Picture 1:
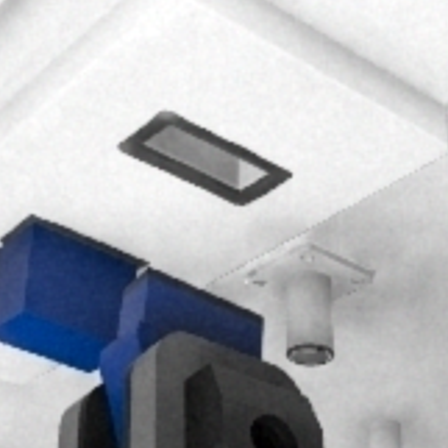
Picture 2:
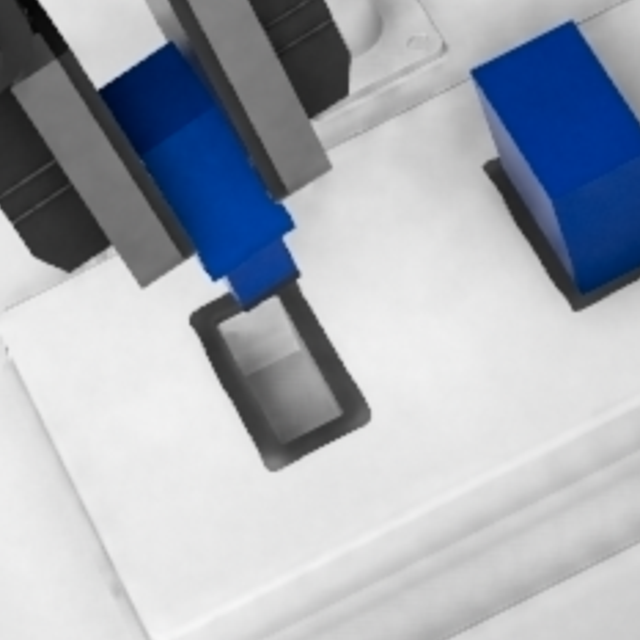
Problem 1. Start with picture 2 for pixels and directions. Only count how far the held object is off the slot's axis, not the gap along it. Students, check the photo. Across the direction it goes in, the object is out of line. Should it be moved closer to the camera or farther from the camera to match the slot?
Farther
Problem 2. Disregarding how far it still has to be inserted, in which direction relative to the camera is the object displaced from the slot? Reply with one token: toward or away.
toward
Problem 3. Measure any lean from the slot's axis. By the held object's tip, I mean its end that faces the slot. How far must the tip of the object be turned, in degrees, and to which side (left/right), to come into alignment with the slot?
3 degrees, left
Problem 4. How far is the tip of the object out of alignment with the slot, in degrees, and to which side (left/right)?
3 degrees, right
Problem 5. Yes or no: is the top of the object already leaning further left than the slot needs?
yes
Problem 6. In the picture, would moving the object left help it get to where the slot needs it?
Yes
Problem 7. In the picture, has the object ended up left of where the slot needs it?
No
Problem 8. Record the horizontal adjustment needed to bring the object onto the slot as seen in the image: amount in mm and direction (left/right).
0.7 mm left
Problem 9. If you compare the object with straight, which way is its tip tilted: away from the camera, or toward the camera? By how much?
Away from the camera, 6 degrees
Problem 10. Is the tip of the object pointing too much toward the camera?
No
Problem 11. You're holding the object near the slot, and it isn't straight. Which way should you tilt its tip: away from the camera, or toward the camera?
toward
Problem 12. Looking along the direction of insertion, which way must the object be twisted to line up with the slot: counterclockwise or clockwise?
clockwise
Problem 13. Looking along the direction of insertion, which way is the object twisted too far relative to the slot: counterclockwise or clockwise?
counterclockwise
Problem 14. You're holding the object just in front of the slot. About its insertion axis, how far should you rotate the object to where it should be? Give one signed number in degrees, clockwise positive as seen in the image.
+7°
